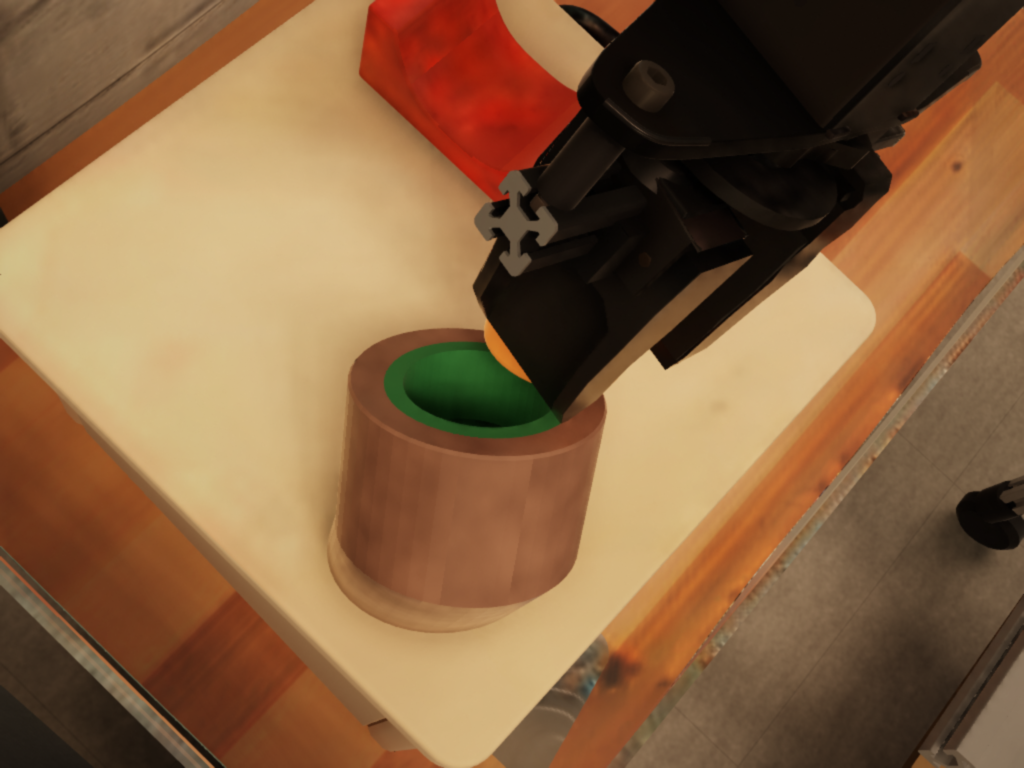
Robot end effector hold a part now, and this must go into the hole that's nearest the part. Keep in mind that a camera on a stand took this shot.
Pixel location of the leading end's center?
[551, 349]
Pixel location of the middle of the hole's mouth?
[478, 386]
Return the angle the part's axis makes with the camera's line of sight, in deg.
58
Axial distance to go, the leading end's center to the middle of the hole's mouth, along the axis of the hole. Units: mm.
5.3 mm
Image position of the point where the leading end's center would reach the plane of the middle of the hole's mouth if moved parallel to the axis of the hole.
[546, 374]
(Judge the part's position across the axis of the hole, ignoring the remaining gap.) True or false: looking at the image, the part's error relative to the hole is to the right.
True
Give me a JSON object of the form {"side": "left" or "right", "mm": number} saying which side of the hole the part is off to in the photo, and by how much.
{"side": "right", "mm": 11.7}
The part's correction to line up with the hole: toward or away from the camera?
Toward
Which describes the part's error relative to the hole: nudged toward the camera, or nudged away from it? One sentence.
It's nudged away from the camera.
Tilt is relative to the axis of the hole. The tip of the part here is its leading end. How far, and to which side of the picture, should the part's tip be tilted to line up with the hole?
9° to the right
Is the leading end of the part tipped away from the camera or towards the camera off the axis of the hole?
away
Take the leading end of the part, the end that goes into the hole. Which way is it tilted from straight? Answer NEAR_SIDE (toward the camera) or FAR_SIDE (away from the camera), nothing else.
FAR_SIDE
